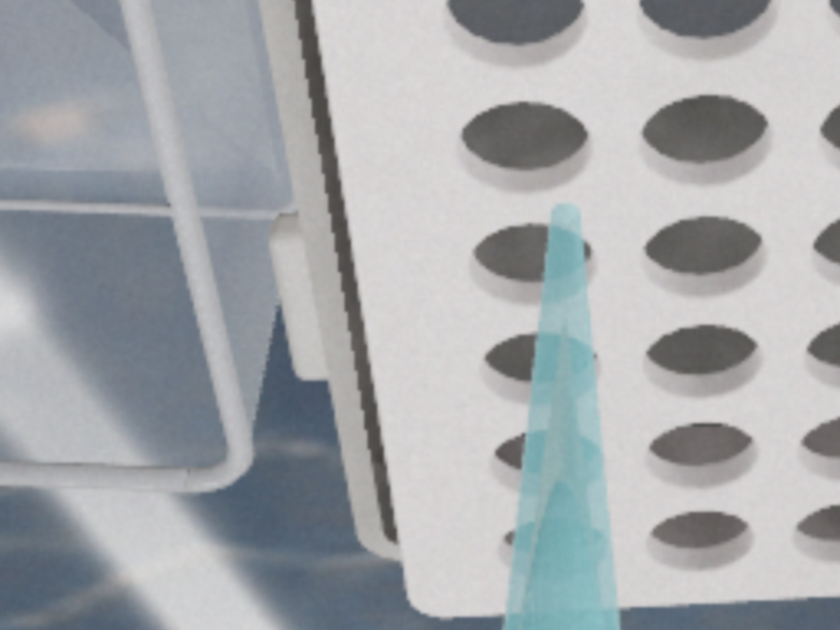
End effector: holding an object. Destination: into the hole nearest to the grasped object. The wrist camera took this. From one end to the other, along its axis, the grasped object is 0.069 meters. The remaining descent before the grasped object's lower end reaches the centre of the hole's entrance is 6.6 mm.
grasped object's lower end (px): [565, 212]
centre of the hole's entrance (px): [524, 150]
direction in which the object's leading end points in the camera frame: [-0.06, -0.64, 0.76]
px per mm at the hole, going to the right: 17.3
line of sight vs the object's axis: 48°
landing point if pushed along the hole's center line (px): [564, 125]
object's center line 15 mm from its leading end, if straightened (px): [568, 442]

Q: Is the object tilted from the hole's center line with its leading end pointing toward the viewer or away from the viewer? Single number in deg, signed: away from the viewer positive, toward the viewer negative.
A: 0

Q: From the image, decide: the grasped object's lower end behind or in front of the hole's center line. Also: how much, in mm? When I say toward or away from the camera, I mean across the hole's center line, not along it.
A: 2.1 mm in front

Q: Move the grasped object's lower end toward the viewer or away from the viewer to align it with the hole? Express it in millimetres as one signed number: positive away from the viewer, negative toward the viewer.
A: 2.1

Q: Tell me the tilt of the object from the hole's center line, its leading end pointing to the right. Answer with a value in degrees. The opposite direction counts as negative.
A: 1
